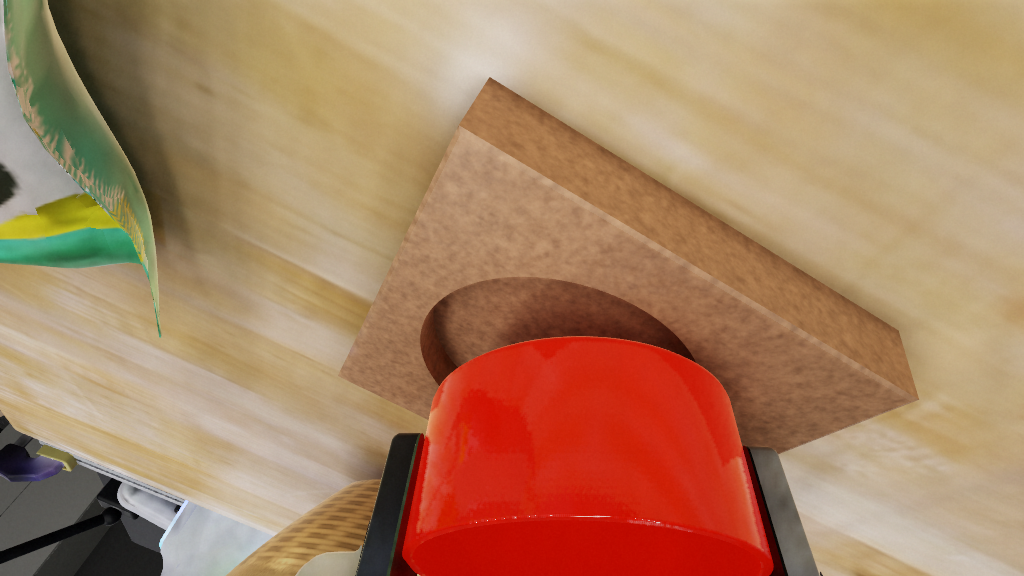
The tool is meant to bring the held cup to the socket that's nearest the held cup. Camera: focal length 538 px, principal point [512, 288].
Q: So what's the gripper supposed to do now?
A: Tilt the held cup's rear end 12 deg left and 3 deg to the near side, pivoting on its leading end. Shift the held cup 8 mm left and 2 mm to the far side. Then slide it straight in.
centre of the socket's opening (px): [553, 379]
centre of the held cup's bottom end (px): [576, 414]
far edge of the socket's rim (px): [540, 445]
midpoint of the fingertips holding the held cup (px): [577, 439]
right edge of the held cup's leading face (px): [720, 423]
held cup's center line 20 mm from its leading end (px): [579, 497]
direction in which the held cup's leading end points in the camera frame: [0.05, -0.77, 0.64]
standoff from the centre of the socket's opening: 9 mm
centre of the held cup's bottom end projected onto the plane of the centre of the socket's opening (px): [583, 383]
